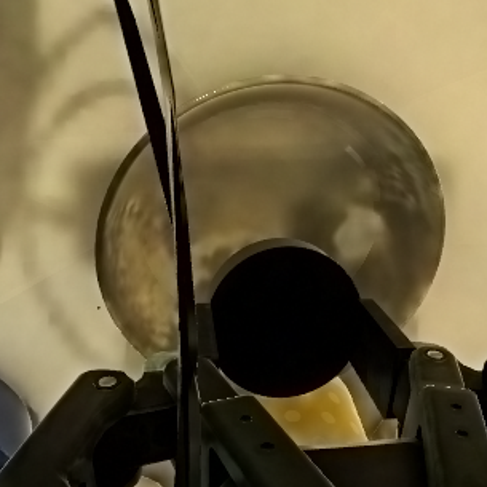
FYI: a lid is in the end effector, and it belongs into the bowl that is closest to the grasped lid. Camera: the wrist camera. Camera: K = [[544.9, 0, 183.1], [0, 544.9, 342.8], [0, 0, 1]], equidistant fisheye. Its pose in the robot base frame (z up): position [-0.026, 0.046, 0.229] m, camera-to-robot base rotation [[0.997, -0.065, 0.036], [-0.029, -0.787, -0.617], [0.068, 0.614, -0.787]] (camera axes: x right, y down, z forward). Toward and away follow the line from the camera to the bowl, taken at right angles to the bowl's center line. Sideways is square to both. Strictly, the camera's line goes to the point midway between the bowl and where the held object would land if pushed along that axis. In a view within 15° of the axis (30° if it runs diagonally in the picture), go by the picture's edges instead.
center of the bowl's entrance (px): (281, 259)
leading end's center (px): (278, 311)
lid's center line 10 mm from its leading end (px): (283, 321)
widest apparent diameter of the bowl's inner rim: 344 px
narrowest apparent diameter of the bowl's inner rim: 301 px
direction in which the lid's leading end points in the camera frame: [-0.01, -0.36, 0.93]
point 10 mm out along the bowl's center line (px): (287, 273)
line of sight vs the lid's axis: 20°
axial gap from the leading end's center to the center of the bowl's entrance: 33.9 mm
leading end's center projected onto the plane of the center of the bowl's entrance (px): (259, 260)
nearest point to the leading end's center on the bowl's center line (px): (303, 310)

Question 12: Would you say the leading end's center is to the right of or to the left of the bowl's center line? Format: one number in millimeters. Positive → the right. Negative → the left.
-7.8

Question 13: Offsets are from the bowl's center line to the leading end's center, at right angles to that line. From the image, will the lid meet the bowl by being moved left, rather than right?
No

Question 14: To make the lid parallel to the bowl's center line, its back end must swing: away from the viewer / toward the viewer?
away

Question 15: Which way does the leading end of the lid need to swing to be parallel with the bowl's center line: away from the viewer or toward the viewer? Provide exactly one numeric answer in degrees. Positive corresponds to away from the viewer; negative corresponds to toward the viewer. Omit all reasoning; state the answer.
-17

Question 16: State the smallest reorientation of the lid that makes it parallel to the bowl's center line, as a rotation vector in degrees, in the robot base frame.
[17, 3, 0]

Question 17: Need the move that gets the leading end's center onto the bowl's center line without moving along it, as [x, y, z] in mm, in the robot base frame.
[8.5, -0.1, 0.0]

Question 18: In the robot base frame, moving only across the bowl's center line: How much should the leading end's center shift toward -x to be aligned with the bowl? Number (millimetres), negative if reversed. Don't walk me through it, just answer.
-8.5

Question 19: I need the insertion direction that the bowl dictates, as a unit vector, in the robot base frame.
[0.00, 0.00, -1.00]

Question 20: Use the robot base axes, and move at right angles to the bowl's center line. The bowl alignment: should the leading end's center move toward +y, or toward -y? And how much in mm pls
-y, 0.1 mm
